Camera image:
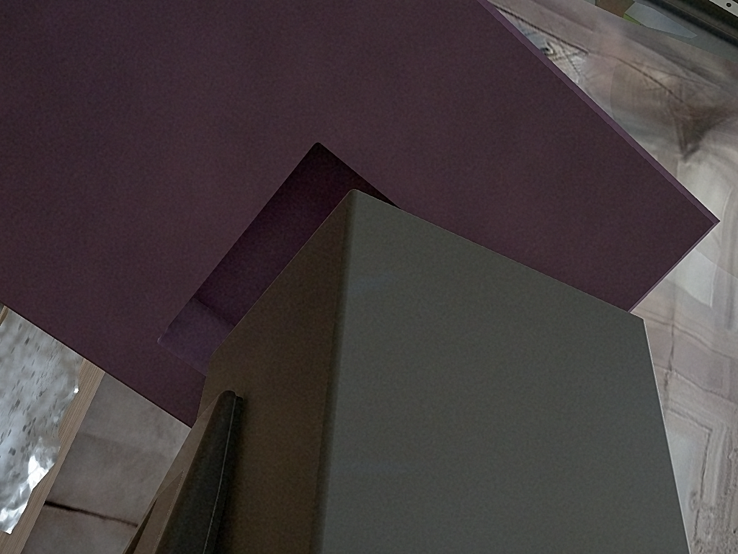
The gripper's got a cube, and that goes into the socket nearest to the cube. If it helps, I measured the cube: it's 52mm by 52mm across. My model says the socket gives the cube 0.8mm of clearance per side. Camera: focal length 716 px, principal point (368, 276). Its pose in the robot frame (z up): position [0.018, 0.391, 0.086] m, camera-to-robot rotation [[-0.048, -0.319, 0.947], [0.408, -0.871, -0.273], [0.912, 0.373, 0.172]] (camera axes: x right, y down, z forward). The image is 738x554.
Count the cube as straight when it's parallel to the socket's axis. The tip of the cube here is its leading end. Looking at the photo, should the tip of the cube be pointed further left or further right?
It should be pointed further left.
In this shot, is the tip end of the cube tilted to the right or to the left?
It's tilted to the right.
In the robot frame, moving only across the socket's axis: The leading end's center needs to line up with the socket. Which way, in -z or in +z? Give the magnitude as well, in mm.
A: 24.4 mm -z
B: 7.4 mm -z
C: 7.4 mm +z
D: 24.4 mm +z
B
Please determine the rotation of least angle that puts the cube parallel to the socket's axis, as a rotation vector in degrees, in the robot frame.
[0, -8, -34]
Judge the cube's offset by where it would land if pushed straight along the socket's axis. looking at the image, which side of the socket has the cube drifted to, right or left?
right
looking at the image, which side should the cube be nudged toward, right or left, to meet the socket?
left
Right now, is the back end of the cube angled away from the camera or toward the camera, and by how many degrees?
Away from the camera, 34 degrees
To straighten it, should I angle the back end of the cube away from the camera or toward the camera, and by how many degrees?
Toward the camera, 34 degrees
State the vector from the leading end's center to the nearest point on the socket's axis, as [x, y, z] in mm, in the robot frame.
[0.0, -13.4, -7.4]
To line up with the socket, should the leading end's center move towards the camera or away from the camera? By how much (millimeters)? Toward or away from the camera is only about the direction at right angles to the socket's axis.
7.7 mm away
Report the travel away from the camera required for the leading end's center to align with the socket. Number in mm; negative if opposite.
7.7
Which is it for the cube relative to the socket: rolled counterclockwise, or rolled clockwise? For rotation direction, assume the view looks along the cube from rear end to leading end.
counterclockwise
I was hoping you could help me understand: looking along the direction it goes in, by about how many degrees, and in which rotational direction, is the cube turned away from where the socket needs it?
9° counterclockwise
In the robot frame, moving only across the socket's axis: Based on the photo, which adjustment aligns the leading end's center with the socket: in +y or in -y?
-y
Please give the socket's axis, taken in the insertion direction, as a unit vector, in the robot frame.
[1.00, 0.00, 0.00]
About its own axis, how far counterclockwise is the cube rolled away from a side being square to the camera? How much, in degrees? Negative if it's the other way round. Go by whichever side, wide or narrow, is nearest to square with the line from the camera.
-32
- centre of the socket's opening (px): (337, 323)
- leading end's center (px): (412, 337)
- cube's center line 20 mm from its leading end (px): (408, 451)
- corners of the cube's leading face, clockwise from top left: (352, 184), (646, 317), (448, 431), (210, 354)
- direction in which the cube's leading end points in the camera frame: [0.06, -0.80, 0.60]
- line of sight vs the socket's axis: 22°
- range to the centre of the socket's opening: 14.9 cm
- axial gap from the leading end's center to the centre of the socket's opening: 29.2 mm
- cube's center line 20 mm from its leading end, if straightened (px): (427, 394)
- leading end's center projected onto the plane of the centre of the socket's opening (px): (397, 280)
